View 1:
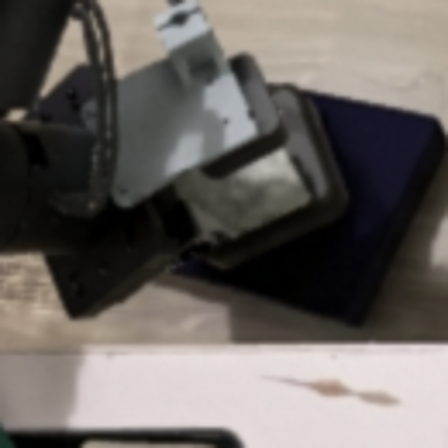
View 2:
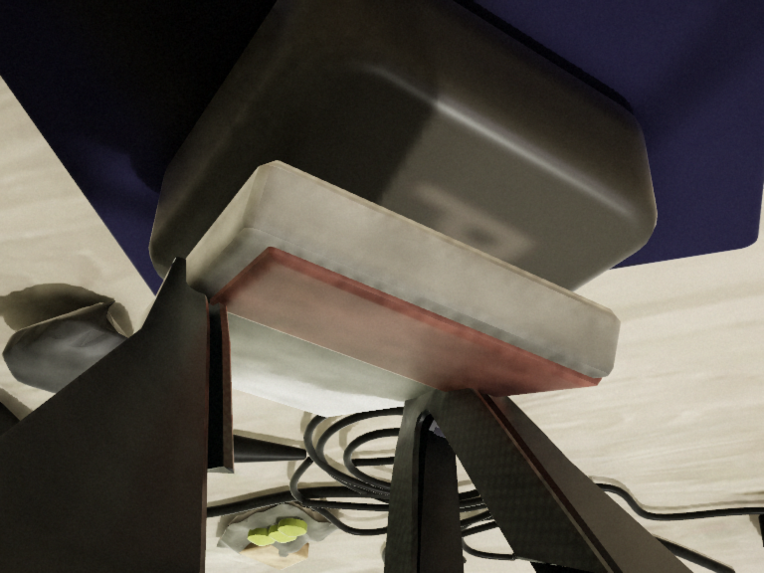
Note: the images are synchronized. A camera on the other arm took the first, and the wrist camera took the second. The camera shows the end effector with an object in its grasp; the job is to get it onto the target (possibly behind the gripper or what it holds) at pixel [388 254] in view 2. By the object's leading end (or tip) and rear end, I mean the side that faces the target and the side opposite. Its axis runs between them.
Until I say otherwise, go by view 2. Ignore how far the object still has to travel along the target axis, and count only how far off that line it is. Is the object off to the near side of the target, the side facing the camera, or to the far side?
near
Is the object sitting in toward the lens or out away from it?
in
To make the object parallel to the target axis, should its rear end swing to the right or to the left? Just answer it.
Right
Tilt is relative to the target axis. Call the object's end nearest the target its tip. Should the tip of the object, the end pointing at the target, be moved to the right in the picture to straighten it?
No
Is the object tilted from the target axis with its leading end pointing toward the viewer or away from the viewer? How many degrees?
17° toward
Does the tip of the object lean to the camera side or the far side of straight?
It leans to the camera side, by 17°.
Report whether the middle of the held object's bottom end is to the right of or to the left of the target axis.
Left
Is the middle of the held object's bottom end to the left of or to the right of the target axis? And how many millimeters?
9.4 mm left
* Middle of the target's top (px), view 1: (247, 167)
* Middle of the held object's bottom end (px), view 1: (205, 202)
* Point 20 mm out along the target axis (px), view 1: (235, 157)
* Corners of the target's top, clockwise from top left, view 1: (162, 137), (294, 75), (338, 199), (200, 261)
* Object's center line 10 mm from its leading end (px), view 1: (204, 195)
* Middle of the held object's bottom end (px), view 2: (331, 310)
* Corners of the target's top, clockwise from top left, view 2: (323, 34), (679, 225), (428, 388), (136, 279)
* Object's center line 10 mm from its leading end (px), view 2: (315, 369)
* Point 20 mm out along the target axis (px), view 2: (382, 336)
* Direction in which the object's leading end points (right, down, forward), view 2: [0.24, -0.92, 0.30]
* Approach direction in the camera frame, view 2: [0.06, -0.82, 0.57]
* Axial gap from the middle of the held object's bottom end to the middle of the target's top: 33.2 mm
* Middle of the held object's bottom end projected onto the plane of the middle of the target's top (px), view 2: (349, 159)
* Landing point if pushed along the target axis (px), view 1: (226, 215)
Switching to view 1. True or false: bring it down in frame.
False
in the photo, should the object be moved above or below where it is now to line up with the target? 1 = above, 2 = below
1
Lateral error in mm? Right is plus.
-10.6 mm
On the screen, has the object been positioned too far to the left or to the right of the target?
It has been positioned too far to the left.
